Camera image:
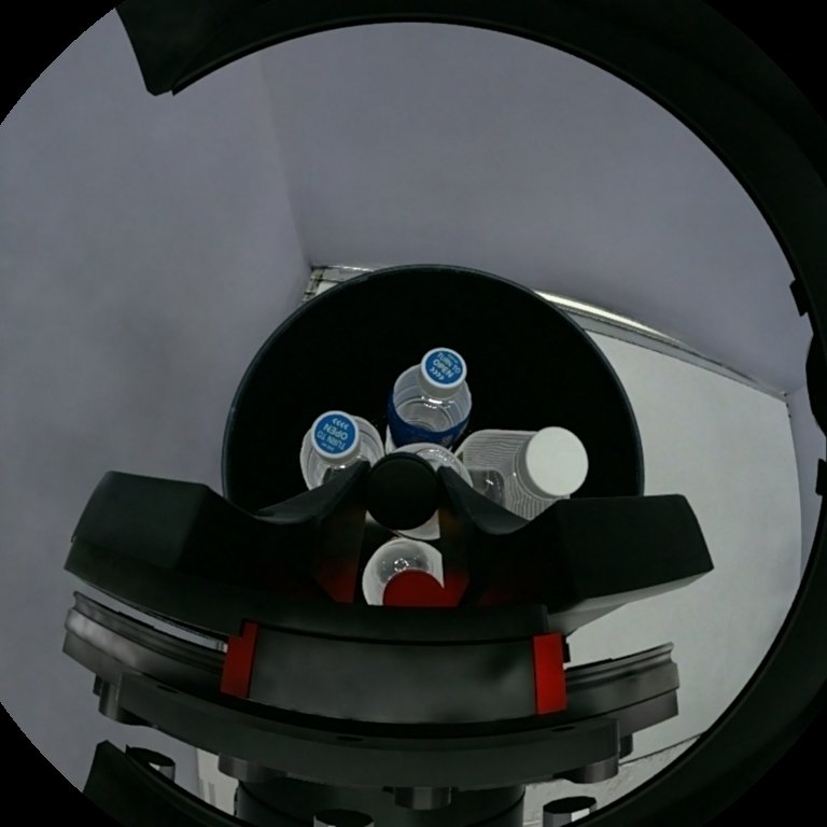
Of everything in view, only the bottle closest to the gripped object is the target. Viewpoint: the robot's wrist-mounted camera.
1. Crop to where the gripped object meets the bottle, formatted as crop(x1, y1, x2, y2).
crop(310, 440, 490, 620)
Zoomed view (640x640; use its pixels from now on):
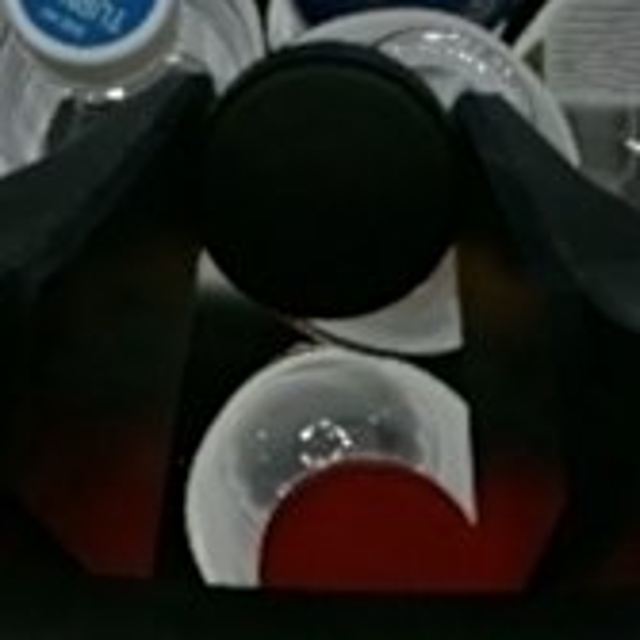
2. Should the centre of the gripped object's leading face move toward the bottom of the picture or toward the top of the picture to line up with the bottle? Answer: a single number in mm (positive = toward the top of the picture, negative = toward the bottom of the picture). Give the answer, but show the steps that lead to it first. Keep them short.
Lower end at [328, 168], bottle at [440, 116]
Gap along the axis ≈ 20.9 mm
Pushed straight on, it lands at [324, 191]
Its miss has a component of 75.2 px toward the bottom of the picture
Scale that way ≈ 7.45 px/mm
Offset = 75.2 / 7.45 = 10.1 mm
Answer: 10.1
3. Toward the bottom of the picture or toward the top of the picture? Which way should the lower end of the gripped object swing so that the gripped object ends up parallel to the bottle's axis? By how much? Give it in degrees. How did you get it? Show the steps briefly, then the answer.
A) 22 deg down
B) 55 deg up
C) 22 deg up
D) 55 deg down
Lower end at [328, 168]
10 mm back along its center line: [325, 191]
If it were straight, that would be at [331, 155]
The difference has a component of 35.4 px toward the bottom of the picture
At about 9.25 px/mm, that's 35.4 / 9.25 = 3.8 mm
Its top leans asin(3.8 / 10) = 22° that way, so its lower end points toward the top of the picture
Answer: A
